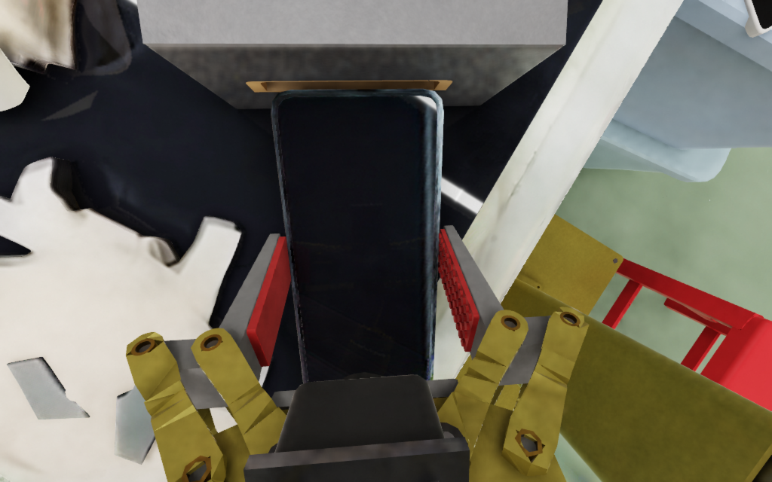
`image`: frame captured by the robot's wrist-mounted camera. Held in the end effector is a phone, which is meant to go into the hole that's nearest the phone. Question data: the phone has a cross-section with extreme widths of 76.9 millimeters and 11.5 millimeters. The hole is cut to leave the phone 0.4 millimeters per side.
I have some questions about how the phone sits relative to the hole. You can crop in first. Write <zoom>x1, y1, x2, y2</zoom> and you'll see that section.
<zoom>0, 2, 480, 482</zoom>
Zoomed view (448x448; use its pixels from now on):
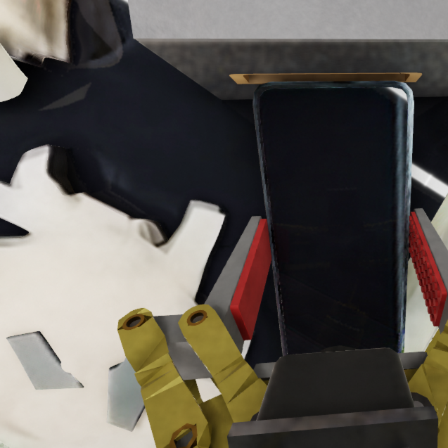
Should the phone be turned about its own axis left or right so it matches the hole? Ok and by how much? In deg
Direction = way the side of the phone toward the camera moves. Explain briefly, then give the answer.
Across its leading end, its midline runs from (261, 83) to (404, 81)
Matched to the hole, that would run from (260, 82) to (403, 82)
So it's rolled about 2° left
Answer: right, 2°
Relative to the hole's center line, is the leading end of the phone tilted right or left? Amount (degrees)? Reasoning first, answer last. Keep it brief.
Leading end at (333, 82)
50 mm back along its center line: (337, 186)
If it were straight, that would be at (338, 186)
The difference has a component of 0.5 px left
At about 1.94 px/mm, that's 0.5 / 1.94 = 0.3 mm
Its rear end leans asin(0.3 / 50) = 0° that way
Answer: 0°
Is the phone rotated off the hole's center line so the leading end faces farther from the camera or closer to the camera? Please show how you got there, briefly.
If it were straight, the phone would be seen about 73° from end-on
It's seen about 78° from end-on
Its rear end leans 78 - 73 = 5° farther from the camera, so its leading end points closer to the camera
Answer: closer
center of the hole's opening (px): (328, 78)
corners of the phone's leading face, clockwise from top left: (257, 80), (406, 78), (401, 84), (264, 86)
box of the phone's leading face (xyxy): [257, 78, 406, 86]
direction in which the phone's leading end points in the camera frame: [-0.03, -0.97, -0.24]
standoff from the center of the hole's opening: 1.9 mm
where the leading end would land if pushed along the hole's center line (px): (333, 78)
